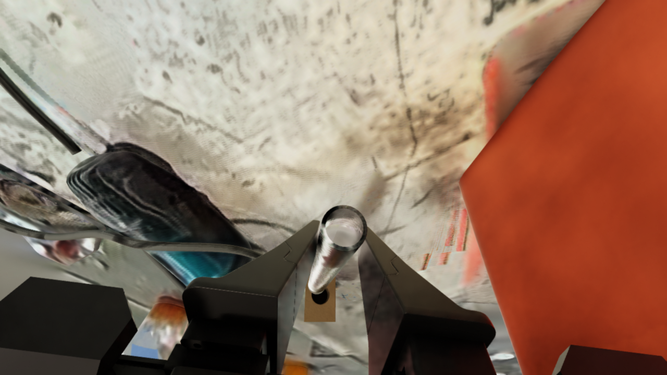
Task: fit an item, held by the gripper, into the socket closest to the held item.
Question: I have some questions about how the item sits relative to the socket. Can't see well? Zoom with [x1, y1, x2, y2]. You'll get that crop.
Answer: [270, 240, 370, 340]
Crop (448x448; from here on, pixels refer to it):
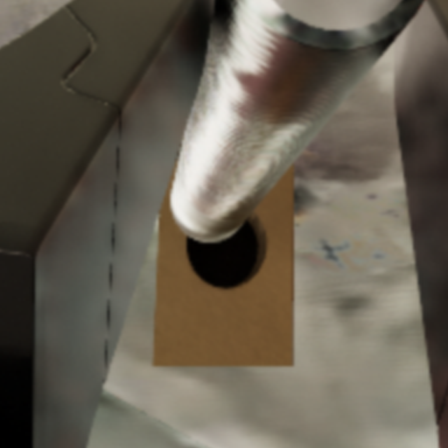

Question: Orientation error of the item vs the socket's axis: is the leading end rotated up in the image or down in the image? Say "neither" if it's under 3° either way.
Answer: neither

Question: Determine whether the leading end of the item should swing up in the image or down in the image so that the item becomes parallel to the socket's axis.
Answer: Up

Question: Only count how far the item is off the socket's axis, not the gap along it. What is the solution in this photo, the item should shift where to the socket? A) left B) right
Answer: B

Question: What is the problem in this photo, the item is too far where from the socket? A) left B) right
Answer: A

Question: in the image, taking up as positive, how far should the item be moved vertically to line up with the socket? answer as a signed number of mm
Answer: -10.8 mm

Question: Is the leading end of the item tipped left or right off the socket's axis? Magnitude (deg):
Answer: Left, 1.2°

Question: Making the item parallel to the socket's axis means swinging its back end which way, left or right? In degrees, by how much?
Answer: Left, 1.2°
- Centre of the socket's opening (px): (226,244)
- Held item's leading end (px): (209,200)
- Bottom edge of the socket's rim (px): (226,288)
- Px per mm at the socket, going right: 3.5
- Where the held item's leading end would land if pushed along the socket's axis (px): (208,203)
